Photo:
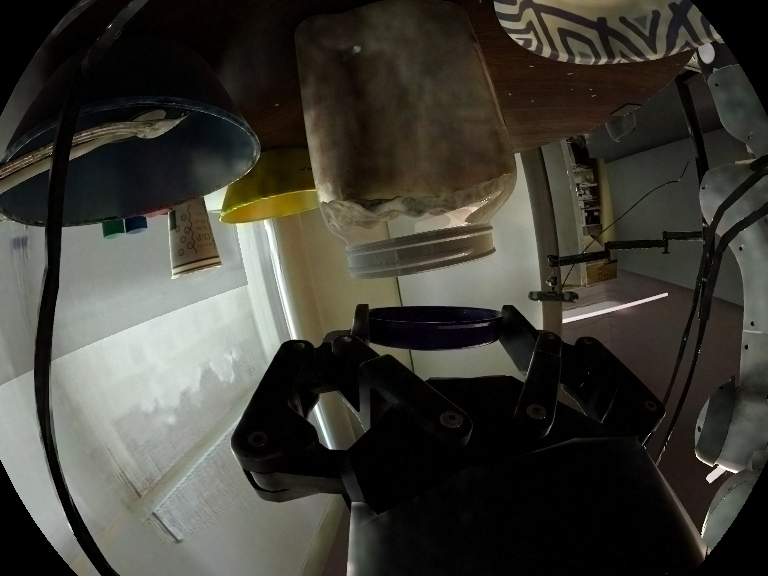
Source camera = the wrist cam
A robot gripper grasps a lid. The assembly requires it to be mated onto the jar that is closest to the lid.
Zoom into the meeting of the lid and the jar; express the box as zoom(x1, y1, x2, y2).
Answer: zoom(290, 190, 560, 460)
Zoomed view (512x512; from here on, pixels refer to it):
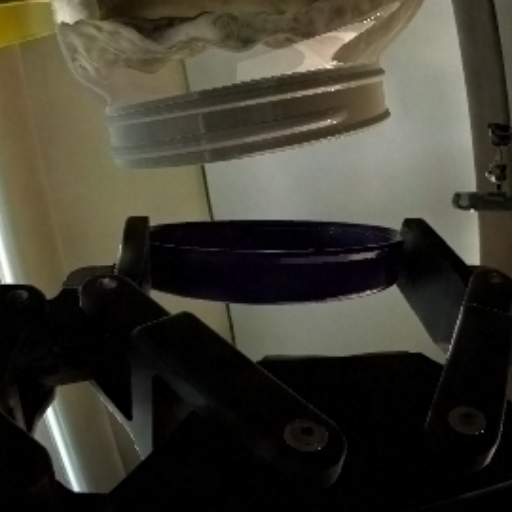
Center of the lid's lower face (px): (266, 231)
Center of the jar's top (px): (250, 139)
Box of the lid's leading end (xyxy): [124, 219, 407, 251]
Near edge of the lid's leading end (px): (274, 251)
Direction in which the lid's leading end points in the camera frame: [0.00, -1.00, -0.02]
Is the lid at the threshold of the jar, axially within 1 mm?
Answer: No
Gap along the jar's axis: 32.1 mm
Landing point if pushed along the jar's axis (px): (251, 137)
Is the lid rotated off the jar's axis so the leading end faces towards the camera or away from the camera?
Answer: Away
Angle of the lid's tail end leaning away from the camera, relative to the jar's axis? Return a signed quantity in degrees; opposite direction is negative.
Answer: -10
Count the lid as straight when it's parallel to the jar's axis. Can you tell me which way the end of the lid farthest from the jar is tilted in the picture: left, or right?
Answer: Left
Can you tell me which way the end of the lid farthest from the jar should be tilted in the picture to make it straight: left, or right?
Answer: Right
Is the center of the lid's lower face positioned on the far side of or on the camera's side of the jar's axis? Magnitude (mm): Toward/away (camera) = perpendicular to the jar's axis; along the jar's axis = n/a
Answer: Hard to tell from this view: probably between 8.0 mm to the camera's side and 13.0 mm to the far side. I'd look again from closer, or from another side.
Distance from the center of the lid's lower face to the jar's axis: 4.3 mm
